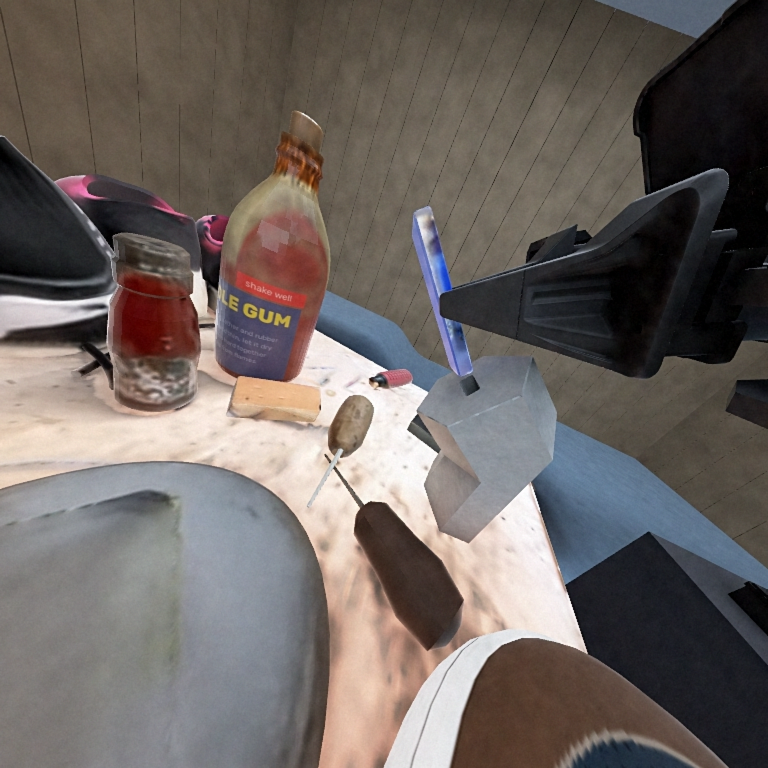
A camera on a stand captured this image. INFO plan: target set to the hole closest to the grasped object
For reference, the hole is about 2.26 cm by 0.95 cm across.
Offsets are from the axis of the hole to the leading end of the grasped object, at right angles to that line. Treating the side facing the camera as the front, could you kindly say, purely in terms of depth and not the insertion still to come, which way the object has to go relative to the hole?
Toward the front
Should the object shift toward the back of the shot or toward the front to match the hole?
Toward the front
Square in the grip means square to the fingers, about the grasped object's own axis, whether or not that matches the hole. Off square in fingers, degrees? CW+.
-10°
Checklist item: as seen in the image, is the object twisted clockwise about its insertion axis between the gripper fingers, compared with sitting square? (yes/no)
No
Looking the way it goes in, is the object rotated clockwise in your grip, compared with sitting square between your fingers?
No
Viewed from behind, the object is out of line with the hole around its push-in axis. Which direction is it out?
Counterclockwise
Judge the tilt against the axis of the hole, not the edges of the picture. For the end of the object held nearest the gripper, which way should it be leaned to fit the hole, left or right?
left
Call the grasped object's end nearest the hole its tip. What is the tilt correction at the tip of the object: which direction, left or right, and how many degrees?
Right, 12°
